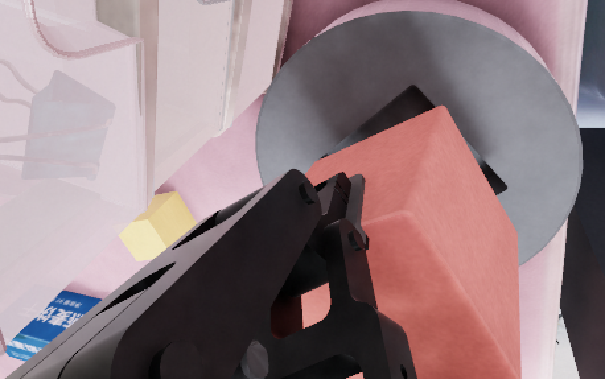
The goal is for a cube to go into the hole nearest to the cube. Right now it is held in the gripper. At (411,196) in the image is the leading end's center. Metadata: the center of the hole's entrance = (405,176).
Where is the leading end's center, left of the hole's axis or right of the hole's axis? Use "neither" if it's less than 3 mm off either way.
right

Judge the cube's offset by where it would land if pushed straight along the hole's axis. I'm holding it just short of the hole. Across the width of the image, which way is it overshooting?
To the right.

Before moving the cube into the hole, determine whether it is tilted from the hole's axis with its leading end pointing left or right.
right

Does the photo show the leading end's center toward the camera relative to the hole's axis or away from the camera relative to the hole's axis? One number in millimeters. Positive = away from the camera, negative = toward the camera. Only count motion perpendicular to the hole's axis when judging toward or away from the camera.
-9.9

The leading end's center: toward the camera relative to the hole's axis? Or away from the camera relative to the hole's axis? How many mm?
toward, 9.9 mm

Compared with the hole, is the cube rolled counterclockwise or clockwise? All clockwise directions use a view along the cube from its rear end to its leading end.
clockwise

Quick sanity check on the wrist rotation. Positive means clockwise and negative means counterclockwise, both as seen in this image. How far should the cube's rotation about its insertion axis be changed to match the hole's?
-11.2°

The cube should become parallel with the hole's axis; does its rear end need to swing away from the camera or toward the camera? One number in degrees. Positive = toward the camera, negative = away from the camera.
1.2

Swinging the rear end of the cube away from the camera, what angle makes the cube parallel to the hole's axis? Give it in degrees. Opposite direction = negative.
-1.2

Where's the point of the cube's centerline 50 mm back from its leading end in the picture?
(383,277)

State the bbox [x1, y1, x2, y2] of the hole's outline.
[310, 82, 509, 251]

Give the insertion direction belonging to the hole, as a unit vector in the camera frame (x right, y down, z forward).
[0.20, -0.47, 0.86]

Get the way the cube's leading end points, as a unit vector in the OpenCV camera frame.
[0.30, -0.47, 0.83]

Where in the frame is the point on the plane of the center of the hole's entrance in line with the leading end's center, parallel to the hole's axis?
(416,162)

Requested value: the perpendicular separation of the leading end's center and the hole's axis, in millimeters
10.8 mm
